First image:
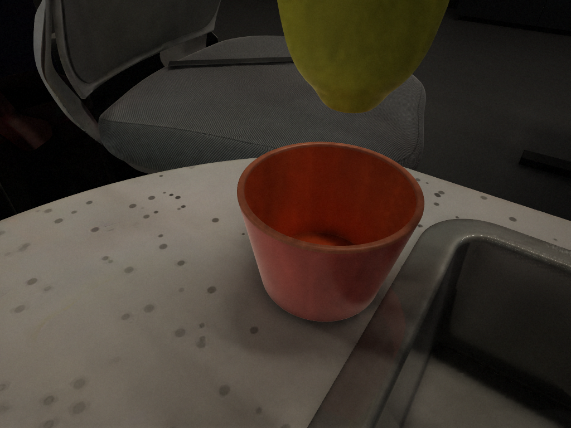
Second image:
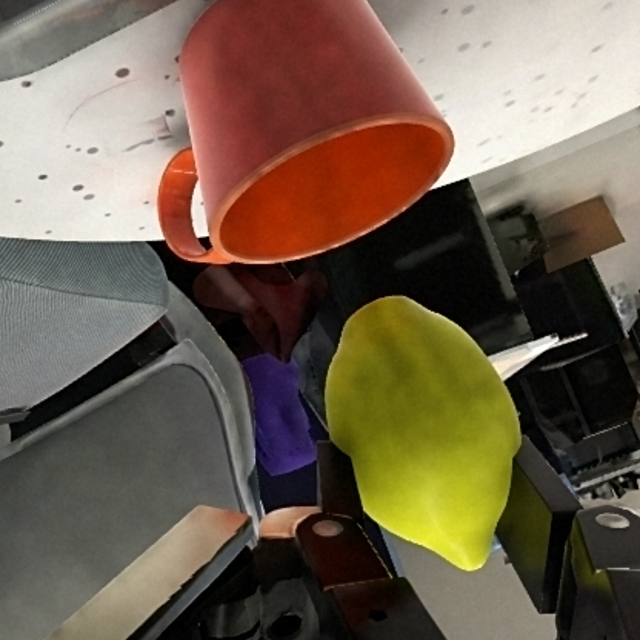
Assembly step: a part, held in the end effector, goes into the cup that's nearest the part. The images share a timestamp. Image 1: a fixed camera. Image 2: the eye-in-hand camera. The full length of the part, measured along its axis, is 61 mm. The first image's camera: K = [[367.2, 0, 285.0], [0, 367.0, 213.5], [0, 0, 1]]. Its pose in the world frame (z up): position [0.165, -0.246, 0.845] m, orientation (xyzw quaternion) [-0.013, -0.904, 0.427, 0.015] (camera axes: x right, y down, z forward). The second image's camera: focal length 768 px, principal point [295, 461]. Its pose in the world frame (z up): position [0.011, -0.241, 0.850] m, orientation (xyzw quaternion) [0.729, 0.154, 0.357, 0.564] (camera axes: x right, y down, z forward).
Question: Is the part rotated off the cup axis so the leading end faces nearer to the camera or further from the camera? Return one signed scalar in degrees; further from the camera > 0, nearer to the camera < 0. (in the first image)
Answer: -2.5
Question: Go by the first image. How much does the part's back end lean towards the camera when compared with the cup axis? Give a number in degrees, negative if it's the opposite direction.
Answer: -2.5
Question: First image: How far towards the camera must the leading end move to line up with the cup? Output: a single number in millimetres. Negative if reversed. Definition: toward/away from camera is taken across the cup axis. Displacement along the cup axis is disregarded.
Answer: -2
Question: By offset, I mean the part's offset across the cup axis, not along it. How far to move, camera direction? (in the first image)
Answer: 2 mm away from the camera.
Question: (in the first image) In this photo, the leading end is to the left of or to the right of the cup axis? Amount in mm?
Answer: Right, 3 mm
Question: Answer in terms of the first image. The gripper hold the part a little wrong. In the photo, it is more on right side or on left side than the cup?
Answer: Right side
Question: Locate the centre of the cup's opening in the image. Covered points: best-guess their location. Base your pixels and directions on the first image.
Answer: [329, 185]
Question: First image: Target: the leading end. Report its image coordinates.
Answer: [350, 108]
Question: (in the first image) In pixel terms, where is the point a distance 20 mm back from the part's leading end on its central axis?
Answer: [357, 25]
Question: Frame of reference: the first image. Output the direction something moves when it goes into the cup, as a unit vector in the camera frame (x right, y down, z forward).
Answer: [-0.02, 0.77, 0.63]
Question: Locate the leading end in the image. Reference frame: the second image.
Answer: [374, 302]
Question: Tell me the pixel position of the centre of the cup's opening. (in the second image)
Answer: [332, 201]
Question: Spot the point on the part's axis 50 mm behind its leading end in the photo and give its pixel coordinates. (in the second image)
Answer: [455, 519]
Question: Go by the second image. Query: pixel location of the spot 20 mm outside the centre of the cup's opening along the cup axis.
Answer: [364, 281]
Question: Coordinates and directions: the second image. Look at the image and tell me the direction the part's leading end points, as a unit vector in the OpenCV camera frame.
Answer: [-0.34, -0.94, 0.04]
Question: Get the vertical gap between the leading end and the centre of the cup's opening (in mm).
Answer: 26 mm
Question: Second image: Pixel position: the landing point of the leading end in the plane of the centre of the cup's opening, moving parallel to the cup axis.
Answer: [331, 194]
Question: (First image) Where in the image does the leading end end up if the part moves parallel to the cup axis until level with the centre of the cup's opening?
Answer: [340, 189]
